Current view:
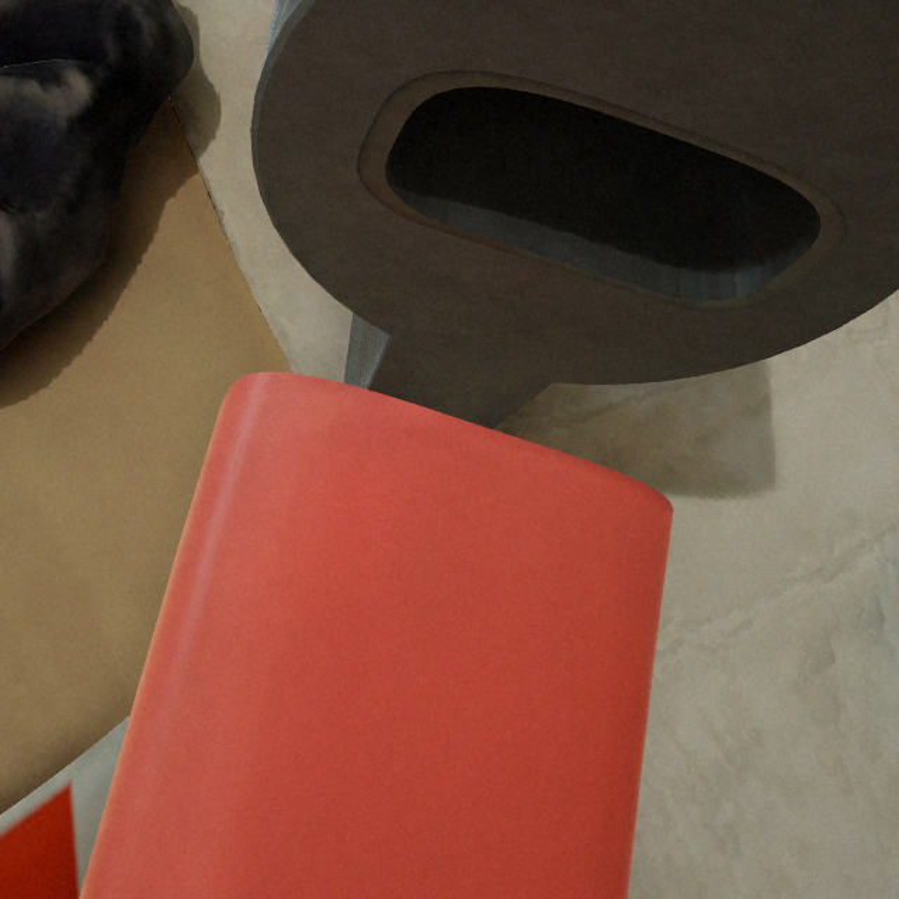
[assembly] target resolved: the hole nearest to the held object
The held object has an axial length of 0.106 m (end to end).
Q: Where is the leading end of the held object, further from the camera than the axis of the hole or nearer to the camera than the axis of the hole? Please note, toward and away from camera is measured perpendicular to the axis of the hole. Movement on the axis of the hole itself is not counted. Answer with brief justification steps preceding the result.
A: Leading end at (451, 463), hole at (607, 202)
Gap along the axis ≈ 25.9 mm
Pushed straight in, it lands at (468, 238)
Its miss has a component of 38.8 px further from the camera
Scale that way ≈ 6.65 px/mm
Offset = 38.8 / 6.65 = 5.8 mm
So: Further

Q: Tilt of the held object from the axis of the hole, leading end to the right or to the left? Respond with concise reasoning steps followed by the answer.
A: Leading end at (451, 463)
30 mm back along its center line: (384, 802)
If it were straight, that would be at (424, 808)
The difference has a component of 39.8 px to the left
At about 12.86 px/mm, that's 39.8 / 12.86 = 3.1 mm
Its rear end leans asin(3.1 / 30) = 6° that way, so its leading end points to the right
So: Right

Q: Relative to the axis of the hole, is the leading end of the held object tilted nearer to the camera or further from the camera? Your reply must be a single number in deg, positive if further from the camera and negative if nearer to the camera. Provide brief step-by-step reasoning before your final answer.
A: If it were straight, the held object would be seen about 63° from end-on
It's seen about 63° from end-on
Its rear end leans 63 - 63 = 0°
So: 0
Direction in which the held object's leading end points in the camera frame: [0.17, -0.87, 0.46]
